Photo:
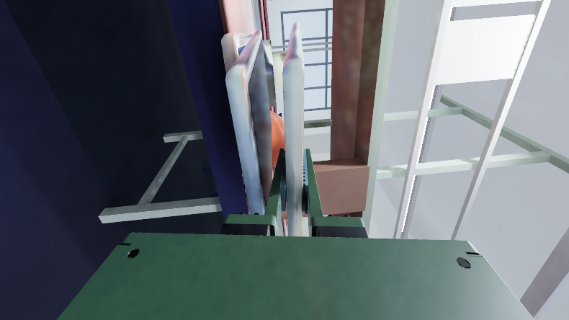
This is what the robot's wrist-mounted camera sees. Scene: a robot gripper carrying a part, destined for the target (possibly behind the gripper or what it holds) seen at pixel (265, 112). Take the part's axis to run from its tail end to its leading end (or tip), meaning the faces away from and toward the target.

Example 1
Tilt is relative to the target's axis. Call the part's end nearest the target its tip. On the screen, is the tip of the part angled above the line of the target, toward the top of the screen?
Yes
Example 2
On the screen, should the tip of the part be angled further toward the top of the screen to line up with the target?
No
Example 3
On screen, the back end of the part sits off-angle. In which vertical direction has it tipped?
Down
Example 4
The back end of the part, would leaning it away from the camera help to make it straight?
Yes
